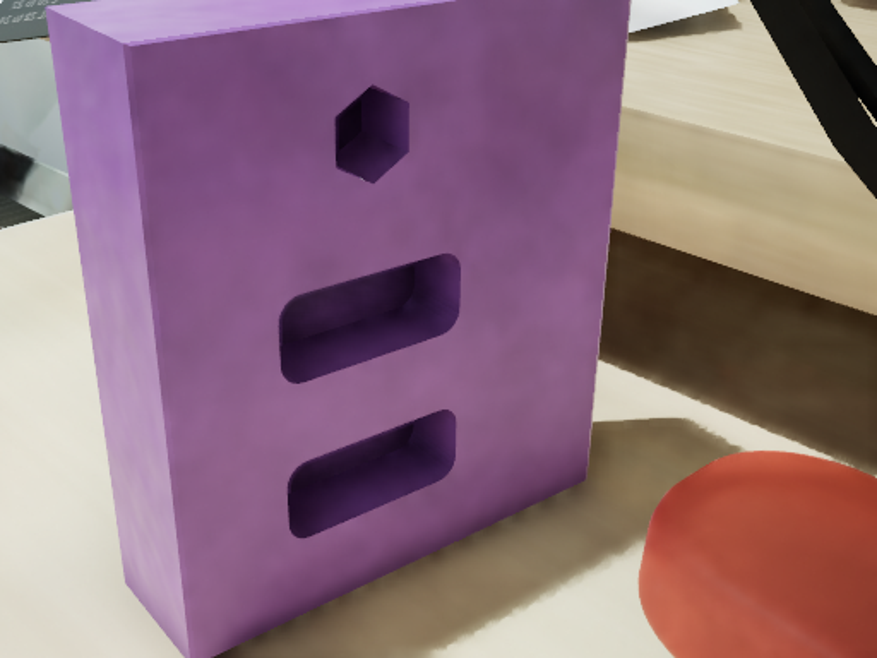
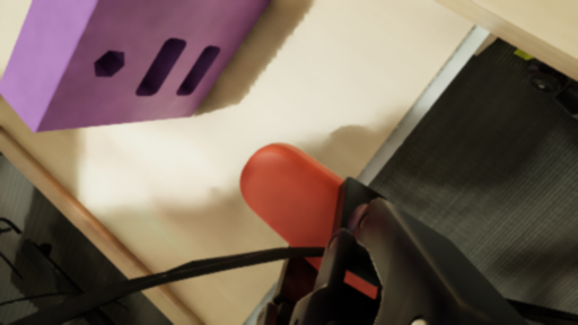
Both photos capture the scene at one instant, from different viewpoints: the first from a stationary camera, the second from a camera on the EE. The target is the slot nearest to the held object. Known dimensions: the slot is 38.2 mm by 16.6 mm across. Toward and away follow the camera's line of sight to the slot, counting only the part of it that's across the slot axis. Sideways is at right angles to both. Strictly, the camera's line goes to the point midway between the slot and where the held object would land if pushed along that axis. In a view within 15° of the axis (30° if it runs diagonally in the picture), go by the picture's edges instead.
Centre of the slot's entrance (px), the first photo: (374, 316)
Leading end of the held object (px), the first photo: (679, 508)
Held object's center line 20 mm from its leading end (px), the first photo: (815, 587)
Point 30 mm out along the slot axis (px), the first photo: (485, 386)
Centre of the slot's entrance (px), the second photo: (160, 68)
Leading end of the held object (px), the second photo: (250, 160)
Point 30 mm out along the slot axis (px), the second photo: (198, 107)
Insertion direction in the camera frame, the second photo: [-0.70, -0.70, 0.15]
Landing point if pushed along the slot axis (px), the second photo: (161, 67)
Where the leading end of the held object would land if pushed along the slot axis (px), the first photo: (376, 316)
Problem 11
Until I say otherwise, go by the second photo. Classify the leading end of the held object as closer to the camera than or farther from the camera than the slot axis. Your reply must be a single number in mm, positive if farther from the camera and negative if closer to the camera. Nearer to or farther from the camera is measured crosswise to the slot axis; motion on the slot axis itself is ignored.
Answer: 0
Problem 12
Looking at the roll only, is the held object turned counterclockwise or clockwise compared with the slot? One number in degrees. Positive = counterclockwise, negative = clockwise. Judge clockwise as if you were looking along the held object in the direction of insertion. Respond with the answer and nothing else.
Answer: -1.4
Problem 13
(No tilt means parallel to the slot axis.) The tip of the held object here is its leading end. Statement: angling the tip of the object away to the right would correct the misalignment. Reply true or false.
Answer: true
